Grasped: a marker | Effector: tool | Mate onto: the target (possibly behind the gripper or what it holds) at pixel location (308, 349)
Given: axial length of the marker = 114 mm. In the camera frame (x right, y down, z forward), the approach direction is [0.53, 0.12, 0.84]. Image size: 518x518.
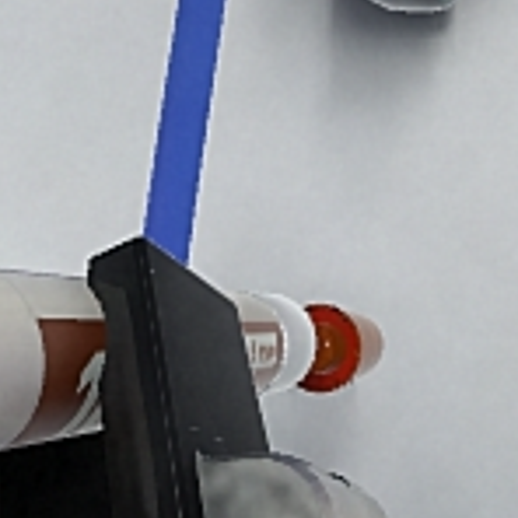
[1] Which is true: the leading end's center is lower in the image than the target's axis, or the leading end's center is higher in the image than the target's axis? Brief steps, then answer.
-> Leading end at [269, 343], target at [308, 349]
Gap along the axis ≈ 18.5 mm
Pushed straight on, it lands at [308, 340]
Its miss has a component of 8.8 px up in the image
Scale that way ≈ 4.93 px/mm
Offset = 8.8 / 4.93 = 1.8 mm
Answer: higher

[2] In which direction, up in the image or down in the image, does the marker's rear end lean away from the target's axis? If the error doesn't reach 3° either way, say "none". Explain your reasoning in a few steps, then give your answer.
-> Leading end at [269, 343]
50 mm back along its center line: [133, 351]
If it were straight, that would be at [100, 350]
The difference has a component of 2.8 px down in the image
At about 7.9 px/mm, that's 2.8 / 7.9 = 0.4 mm
Its rear end leans asin(0.4 / 50) = 0° that way
Answer: none

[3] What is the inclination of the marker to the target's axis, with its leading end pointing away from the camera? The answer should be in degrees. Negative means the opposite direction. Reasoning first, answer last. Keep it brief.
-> Leading end at [269, 343]
50 mm back along its center line: [133, 351]
If it were straight, that would be at [100, 350]
The difference has a component of 32.2 px towards the camera
At about 6.38 px/mm, that's 32.2 / 6.38 = 5.0 mm
Its rear end leans asin(5.0 / 50) = 6° that way, so its leading end points away from the camera
Answer: 6

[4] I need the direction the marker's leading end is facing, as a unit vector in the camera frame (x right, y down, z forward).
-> [0.44, 0.12, 0.89]

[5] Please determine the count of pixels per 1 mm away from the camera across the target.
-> 4.6
